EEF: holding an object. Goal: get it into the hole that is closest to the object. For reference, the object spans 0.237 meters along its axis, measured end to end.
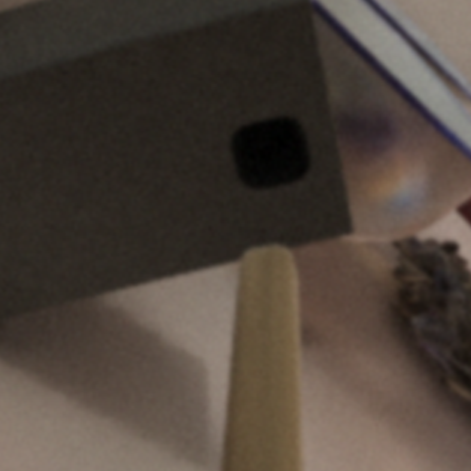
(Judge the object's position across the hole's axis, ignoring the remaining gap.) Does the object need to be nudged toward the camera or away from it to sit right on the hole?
Away from it
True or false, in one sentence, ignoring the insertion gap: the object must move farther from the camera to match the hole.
True, it must move farther from the camera.
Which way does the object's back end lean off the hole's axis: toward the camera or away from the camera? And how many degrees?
10° toward
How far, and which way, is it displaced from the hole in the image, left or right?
4.1 mm left
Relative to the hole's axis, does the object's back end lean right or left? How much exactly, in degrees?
6° left
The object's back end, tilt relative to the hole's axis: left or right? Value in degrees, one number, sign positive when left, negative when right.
+6
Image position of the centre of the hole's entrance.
[271, 153]
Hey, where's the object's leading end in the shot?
[268, 266]
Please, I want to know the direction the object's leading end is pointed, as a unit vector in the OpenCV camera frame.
[0.06, -0.50, 0.86]
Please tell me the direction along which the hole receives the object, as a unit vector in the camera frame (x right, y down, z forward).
[-0.08, -0.62, 0.78]
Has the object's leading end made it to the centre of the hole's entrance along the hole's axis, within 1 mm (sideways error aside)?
No
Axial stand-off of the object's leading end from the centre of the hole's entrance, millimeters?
32.1 mm
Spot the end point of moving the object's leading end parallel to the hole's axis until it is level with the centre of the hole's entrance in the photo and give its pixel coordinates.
[241, 146]
